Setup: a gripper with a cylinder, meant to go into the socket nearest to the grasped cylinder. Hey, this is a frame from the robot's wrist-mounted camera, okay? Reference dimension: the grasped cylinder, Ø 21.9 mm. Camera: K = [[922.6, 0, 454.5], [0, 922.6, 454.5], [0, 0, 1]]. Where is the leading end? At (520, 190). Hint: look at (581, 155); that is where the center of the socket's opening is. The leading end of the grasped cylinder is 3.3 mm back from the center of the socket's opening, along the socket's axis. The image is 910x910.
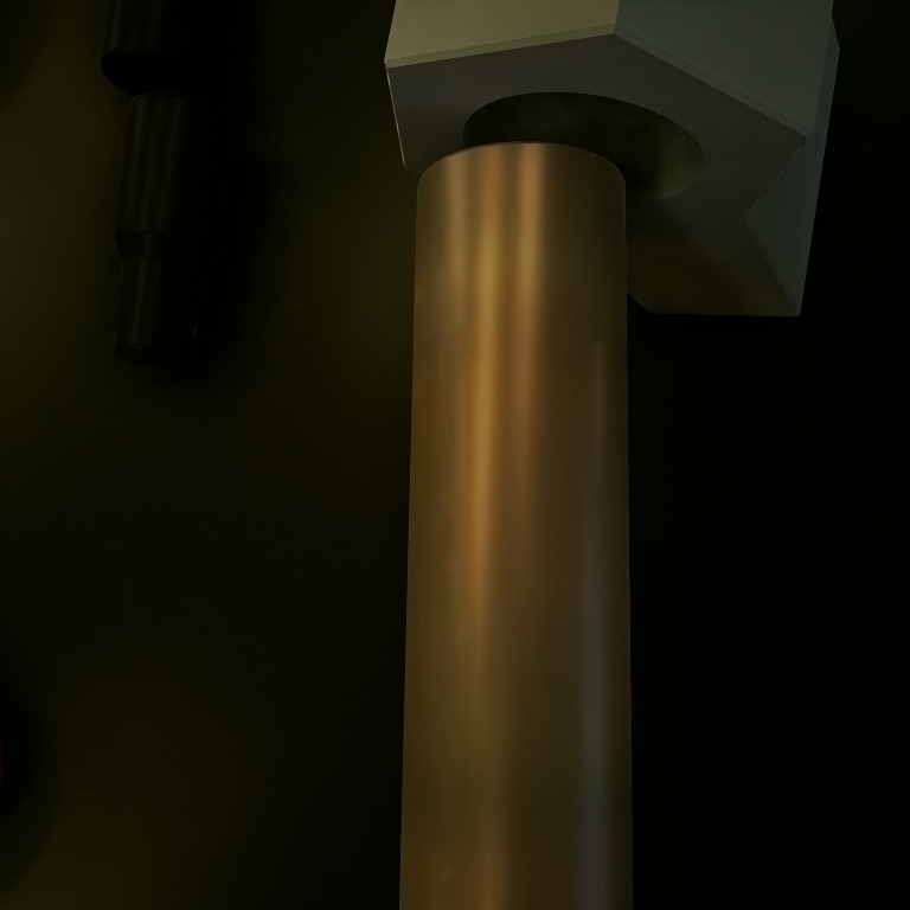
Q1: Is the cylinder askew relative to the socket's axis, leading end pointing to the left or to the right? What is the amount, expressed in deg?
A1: 9.6 degrees left
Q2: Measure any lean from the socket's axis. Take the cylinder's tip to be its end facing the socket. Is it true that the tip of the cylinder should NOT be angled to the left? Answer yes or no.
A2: yes
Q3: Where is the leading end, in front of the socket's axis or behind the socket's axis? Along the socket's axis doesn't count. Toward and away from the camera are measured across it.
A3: Behind
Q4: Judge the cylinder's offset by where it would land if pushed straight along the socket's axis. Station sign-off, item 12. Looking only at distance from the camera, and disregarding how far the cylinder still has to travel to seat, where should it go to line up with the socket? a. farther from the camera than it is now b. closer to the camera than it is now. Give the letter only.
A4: b
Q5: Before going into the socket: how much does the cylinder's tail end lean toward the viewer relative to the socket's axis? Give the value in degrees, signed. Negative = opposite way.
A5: 2.5
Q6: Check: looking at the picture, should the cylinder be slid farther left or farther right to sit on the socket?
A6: Farther right
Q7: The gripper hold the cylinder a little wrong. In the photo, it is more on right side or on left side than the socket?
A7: Left side
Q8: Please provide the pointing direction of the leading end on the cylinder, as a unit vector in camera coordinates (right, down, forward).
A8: [0.02, -0.99, 0.15]
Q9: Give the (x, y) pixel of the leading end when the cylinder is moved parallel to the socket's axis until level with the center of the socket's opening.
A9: (526, 160)
